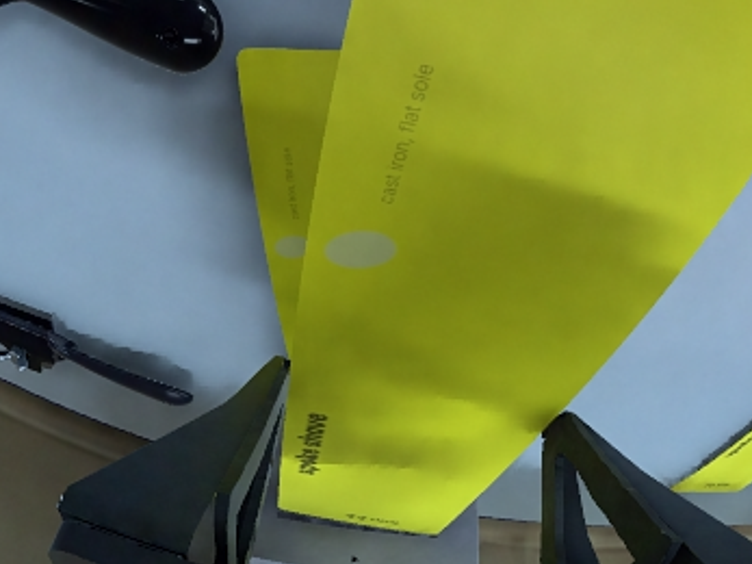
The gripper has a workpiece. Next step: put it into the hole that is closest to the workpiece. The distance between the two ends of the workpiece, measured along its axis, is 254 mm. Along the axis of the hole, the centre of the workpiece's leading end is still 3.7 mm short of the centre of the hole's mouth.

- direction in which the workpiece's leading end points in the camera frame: [-0.29, 0.73, 0.62]

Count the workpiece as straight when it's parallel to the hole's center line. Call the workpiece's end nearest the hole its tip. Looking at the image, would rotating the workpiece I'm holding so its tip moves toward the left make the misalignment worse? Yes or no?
Yes

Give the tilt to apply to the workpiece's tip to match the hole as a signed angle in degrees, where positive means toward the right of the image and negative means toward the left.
+3°

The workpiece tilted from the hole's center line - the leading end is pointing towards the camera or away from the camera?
away
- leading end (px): [358, 523]
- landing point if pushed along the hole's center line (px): [357, 525]
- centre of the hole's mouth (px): [357, 526]
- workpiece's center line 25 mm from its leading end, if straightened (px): [364, 506]
